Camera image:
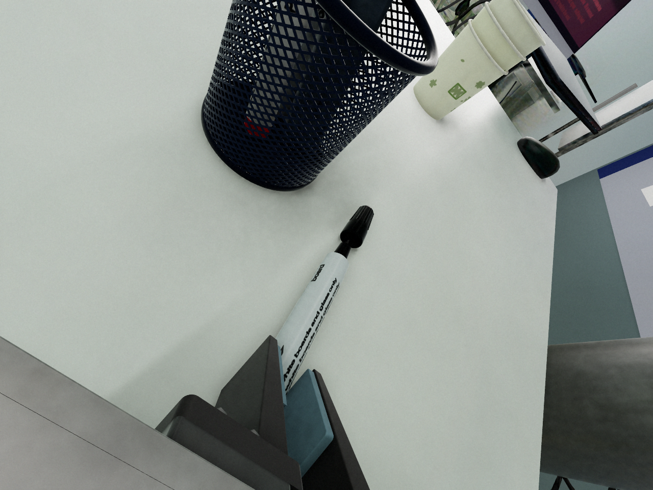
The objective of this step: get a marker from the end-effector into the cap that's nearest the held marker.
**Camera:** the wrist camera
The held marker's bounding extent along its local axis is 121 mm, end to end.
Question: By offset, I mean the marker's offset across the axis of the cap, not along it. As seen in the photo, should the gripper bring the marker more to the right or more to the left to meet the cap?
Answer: It should bring it more to the right.

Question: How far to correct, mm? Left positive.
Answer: -1 mm

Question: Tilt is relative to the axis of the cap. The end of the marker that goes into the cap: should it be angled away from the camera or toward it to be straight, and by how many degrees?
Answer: Toward the camera, 2°
